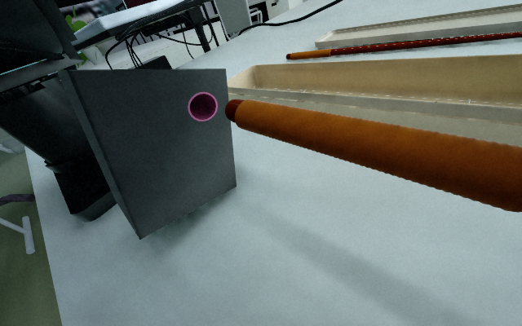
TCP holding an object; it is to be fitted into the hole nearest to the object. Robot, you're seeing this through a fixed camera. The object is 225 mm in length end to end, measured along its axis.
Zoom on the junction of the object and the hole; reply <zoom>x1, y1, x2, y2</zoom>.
<zoom>80, 0, 300, 220</zoom>
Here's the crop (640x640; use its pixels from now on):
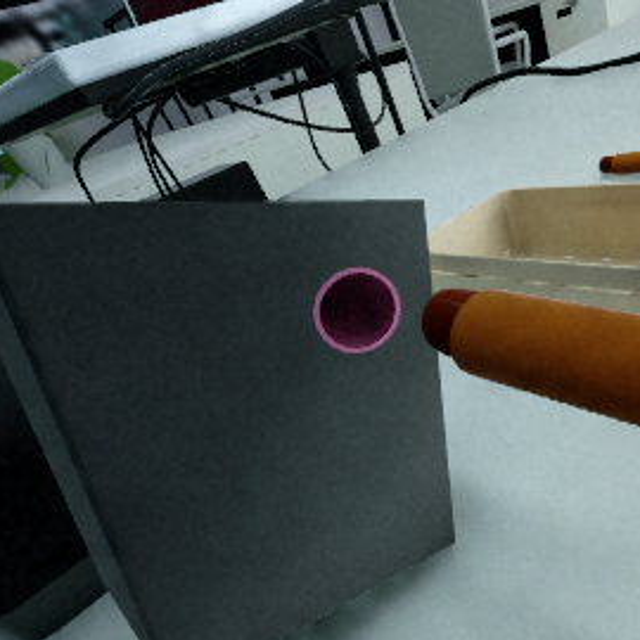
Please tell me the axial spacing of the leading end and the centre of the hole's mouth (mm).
23
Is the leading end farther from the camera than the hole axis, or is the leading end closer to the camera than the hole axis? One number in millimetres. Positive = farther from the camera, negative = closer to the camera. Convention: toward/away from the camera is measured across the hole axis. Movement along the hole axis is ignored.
-5
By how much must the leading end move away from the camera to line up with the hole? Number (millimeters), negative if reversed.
5
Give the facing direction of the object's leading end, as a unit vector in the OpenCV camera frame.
[-0.75, -0.33, 0.57]
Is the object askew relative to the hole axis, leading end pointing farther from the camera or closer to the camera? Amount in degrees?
2.2 degrees closer
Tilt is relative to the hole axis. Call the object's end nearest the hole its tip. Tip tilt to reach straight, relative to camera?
2.2° away from the camera.
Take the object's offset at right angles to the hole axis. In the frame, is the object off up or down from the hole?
up
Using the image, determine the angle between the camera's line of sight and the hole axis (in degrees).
31.7
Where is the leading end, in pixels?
(438, 318)
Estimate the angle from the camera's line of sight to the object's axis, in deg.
41.5
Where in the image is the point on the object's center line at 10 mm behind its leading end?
(505, 335)
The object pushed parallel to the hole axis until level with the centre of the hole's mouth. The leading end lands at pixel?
(328, 299)
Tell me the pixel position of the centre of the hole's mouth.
(359, 311)
